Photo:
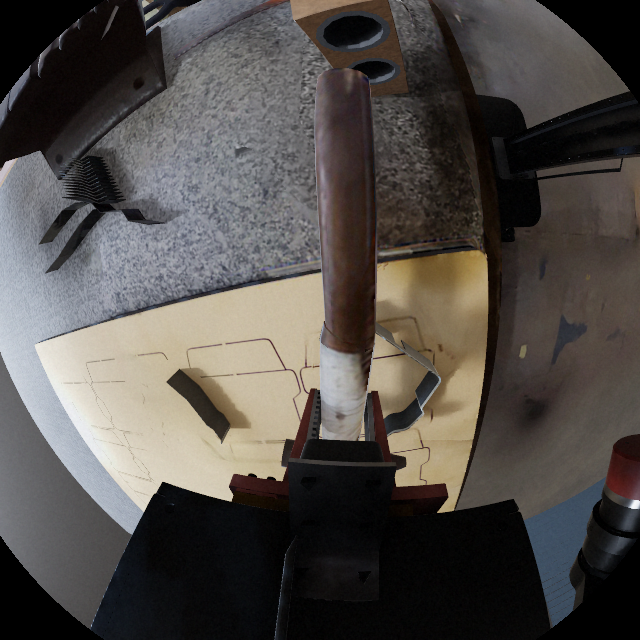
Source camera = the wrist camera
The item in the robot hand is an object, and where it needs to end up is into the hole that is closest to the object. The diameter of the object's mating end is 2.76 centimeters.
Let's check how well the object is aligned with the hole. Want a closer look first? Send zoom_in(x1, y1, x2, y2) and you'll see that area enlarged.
zoom_in(130, 0, 500, 370)
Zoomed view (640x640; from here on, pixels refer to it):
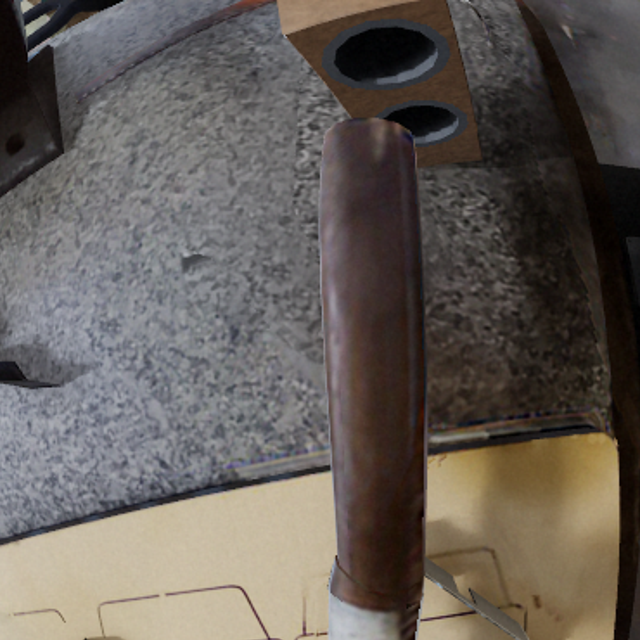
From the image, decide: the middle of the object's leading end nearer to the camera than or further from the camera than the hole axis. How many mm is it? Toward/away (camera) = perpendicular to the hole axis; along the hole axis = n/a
further, 8.8 mm
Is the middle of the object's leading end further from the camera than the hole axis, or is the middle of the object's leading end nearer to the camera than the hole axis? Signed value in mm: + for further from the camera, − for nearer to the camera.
8.8
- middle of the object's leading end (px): [368, 138]
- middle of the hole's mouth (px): [386, 57]
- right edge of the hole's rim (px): [438, 53]
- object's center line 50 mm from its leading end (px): [372, 292]
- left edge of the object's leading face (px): [323, 141]
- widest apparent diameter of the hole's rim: 104 px
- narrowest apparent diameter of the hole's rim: 56 px
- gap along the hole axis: 25.2 mm
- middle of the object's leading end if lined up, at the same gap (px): [401, 119]
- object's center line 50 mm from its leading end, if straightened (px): [393, 292]
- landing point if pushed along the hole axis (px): [356, 78]
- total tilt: 6°
